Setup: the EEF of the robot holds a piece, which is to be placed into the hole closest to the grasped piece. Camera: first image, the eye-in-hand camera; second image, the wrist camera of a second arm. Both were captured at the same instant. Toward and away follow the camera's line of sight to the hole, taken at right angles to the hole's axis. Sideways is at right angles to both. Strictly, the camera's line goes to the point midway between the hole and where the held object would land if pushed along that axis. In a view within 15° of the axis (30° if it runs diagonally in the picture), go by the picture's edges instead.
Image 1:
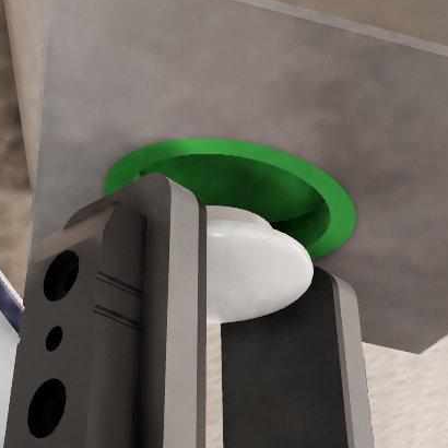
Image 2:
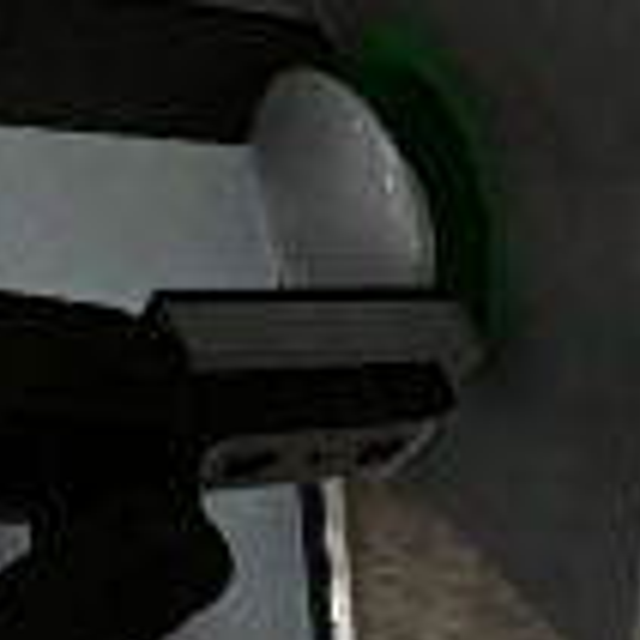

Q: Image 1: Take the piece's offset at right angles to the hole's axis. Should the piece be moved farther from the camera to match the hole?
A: No

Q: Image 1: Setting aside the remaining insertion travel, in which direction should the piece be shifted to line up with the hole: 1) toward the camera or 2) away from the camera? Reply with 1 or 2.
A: 1

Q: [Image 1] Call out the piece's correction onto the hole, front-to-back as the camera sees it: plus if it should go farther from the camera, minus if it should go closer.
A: -2 mm

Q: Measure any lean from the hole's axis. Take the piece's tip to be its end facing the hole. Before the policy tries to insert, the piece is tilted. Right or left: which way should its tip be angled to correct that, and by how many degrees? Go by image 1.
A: Right, 9.0 degrees

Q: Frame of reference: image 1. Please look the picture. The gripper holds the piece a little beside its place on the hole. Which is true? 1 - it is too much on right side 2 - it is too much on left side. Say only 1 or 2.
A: 2

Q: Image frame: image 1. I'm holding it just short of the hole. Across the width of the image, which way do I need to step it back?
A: To the right.

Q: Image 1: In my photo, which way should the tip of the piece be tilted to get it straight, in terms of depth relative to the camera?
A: Toward the camera
